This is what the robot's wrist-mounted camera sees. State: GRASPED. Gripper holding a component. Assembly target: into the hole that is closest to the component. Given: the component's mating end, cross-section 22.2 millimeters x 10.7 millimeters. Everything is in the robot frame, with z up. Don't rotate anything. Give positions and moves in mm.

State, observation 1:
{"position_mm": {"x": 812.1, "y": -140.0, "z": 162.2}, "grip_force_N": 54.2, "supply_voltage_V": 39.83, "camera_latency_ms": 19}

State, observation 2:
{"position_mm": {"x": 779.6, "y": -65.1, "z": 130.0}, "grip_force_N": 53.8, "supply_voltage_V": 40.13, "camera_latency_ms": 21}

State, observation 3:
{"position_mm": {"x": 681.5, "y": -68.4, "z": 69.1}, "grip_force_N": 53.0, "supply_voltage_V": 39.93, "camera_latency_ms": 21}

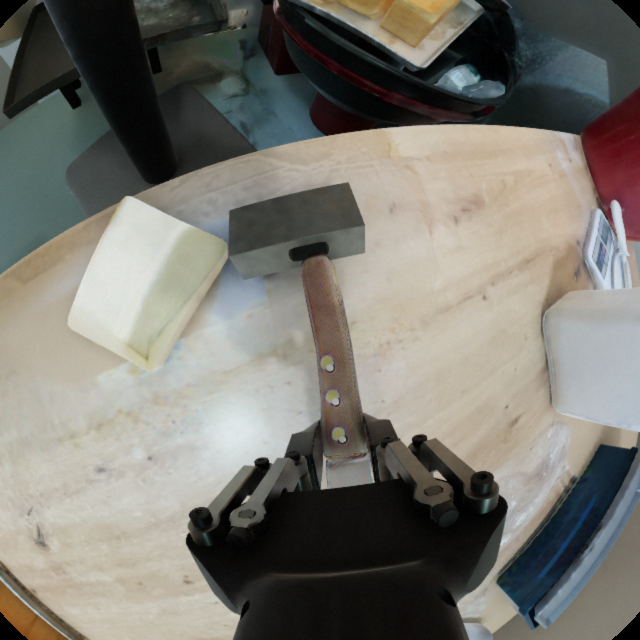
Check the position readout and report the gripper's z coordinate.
69.1
